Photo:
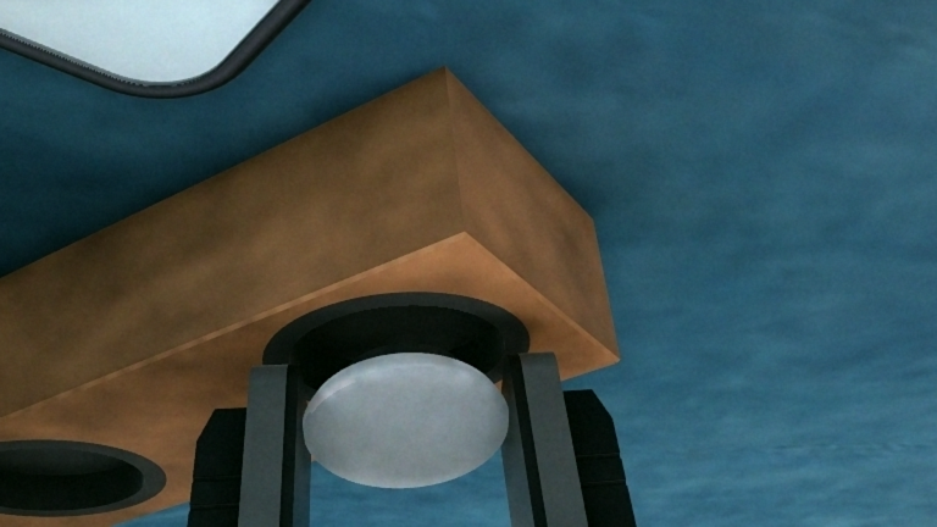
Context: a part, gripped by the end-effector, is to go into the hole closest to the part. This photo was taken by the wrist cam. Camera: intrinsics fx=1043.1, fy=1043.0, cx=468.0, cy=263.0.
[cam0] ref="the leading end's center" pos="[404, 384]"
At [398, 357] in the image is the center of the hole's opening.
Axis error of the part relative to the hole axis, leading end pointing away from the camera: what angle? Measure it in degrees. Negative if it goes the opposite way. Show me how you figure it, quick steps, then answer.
If it were straight, the part would be seen about 66° from end-on
It's seen about 53° from end-on
Its back end leans 66 - 53 = 13° toward the camera, so its leading end points away from the camera
Final answer: 13
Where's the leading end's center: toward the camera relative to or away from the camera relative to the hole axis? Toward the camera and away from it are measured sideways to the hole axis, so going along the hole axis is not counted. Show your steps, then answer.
Leading end at [404, 384], hole at [398, 357]
Gap along the axis ≈ 5.3 mm
Pushed straight in, it lands at [401, 352]
Its miss has a component of 4.7 px toward the camera
Scale that way ≈ 2.87 px/mm
Offset = 4.7 / 2.87 = 1.6 mm
Final answer: toward
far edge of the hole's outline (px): [401, 399]
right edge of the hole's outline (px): [504, 348]
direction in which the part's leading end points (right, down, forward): [-0.09, -0.72, 0.69]
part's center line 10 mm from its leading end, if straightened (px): [409, 448]
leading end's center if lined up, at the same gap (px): [400, 389]
